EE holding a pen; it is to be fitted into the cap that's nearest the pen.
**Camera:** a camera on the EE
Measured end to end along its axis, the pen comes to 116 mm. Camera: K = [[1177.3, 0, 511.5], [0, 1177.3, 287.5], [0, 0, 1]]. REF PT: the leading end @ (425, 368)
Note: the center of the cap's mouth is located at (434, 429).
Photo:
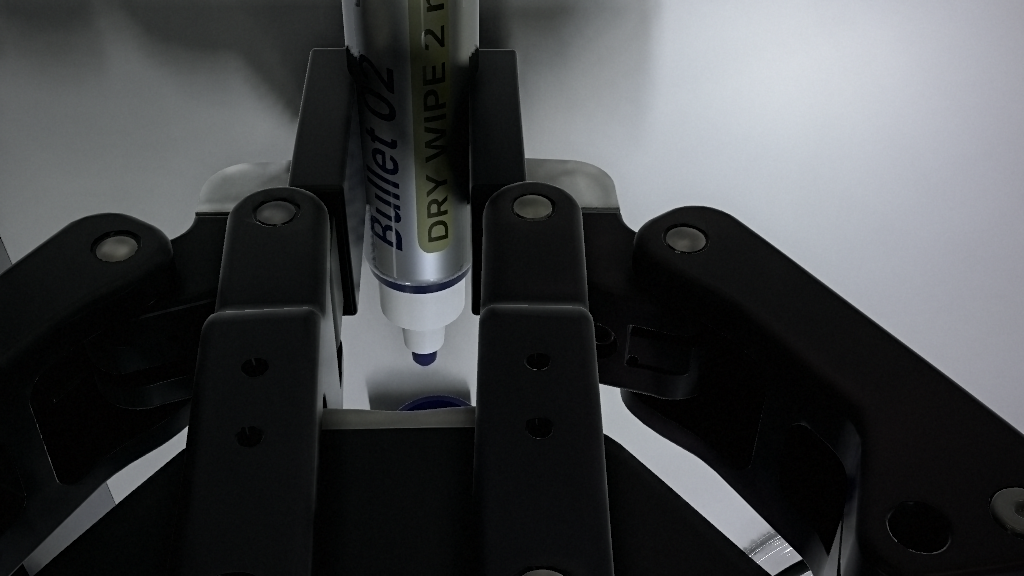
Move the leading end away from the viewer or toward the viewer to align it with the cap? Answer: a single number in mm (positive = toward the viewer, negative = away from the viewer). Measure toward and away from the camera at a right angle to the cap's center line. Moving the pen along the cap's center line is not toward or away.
-0.4
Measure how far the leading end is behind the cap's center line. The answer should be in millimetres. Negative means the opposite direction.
-0.4
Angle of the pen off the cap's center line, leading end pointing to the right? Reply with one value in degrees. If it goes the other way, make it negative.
-4
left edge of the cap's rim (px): (393, 435)
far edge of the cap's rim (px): (430, 400)
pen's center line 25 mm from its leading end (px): (420, 261)
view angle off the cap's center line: 42°
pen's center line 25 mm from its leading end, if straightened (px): (410, 262)
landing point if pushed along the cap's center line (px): (434, 431)
